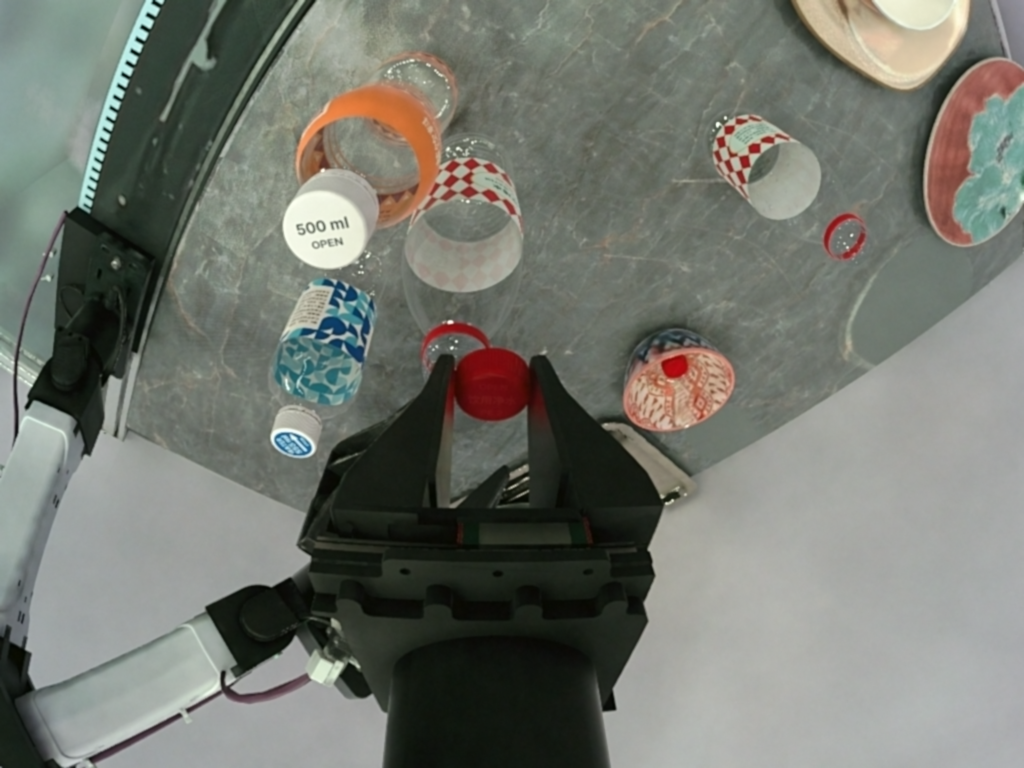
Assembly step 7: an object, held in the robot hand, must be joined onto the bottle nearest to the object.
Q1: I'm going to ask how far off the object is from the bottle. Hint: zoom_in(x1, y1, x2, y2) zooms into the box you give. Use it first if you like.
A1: zoom_in(380, 240, 630, 490)
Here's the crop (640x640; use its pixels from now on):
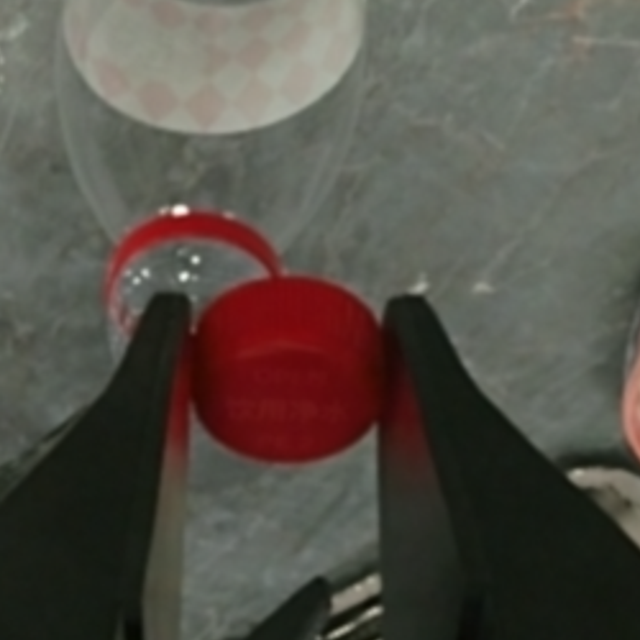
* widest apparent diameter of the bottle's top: 158 px
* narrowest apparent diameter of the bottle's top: 110 px
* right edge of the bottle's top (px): x=272, y=356
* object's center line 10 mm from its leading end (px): x=287, y=395
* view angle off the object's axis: 45°
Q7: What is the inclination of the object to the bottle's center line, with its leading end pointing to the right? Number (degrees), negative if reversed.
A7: 1
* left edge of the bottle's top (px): x=111, y=353
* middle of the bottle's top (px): x=191, y=354
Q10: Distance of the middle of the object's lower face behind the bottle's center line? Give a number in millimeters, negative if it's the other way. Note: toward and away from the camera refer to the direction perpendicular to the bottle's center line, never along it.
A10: -3.3
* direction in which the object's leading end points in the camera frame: [-0.03, -0.72, 0.69]
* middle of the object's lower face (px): x=287, y=346
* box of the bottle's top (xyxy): [113, 297, 269, 407]
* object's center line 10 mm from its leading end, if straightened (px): x=288, y=395
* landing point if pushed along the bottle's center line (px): x=287, y=341
